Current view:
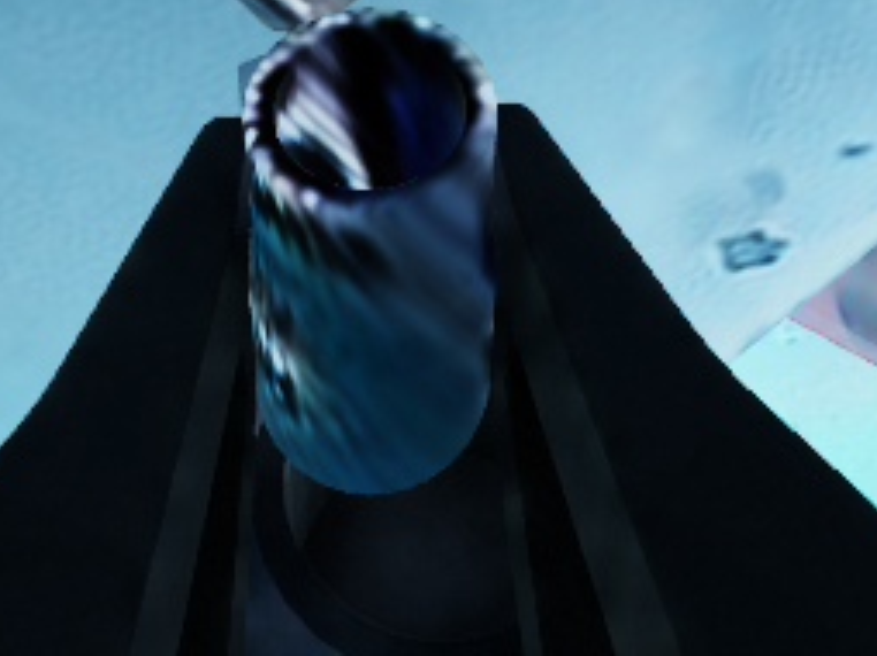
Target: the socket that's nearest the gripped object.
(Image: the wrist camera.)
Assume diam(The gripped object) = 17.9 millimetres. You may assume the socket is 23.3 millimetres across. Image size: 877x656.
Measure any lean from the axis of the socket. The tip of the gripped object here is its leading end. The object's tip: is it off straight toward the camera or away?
Away, by 4°.
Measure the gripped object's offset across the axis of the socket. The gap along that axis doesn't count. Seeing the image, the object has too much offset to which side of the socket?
The left
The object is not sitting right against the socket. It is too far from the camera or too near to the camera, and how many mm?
Too far from the camera, by 5.7 mm.
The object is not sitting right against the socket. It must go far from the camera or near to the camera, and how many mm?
Near to the camera, by 5.7 mm.
